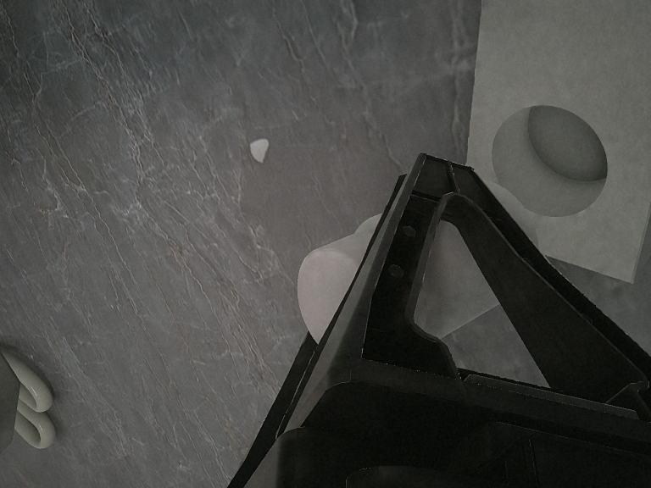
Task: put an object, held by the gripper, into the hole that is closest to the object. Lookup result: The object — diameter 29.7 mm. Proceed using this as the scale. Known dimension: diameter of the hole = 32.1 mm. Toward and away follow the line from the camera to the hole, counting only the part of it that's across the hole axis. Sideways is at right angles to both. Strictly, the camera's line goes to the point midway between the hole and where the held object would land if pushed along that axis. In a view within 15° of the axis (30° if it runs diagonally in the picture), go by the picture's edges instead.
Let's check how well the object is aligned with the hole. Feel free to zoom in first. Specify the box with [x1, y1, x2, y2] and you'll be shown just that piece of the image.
[311, 10, 651, 350]
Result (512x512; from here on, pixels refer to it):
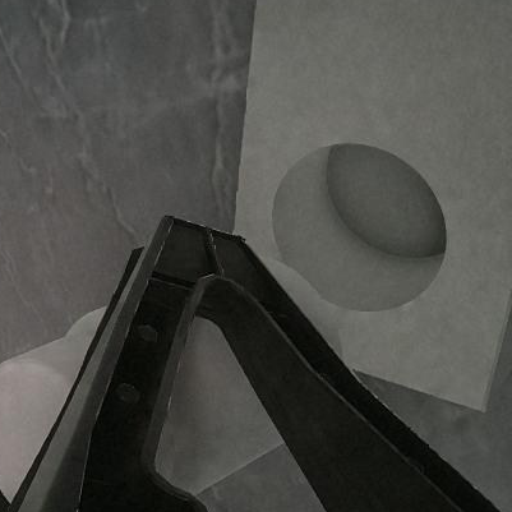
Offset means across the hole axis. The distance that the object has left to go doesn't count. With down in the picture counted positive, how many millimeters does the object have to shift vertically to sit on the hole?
-3 mm
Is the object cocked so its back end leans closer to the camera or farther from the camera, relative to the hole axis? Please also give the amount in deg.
farther, 1°
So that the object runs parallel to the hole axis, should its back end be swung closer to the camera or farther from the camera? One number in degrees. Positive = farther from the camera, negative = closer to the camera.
-1
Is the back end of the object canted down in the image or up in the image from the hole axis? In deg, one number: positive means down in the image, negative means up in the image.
-12
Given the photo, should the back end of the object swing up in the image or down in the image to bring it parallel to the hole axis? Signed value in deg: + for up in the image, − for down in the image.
-12
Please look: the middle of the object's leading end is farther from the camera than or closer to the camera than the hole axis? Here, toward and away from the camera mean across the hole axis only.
farther
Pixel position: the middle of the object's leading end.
(268, 342)
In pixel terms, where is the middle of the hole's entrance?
(355, 230)
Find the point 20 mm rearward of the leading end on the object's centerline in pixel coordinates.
(188, 380)
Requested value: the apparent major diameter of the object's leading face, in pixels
181 px
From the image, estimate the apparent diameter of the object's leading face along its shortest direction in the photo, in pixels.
140 px
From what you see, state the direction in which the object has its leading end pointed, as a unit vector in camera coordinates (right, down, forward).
[0.73, -0.29, 0.62]
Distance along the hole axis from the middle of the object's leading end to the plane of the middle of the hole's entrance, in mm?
36 mm
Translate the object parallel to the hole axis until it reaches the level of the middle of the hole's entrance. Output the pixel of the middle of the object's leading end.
(353, 255)
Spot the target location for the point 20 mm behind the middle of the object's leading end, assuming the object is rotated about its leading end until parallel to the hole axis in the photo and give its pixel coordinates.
(209, 401)
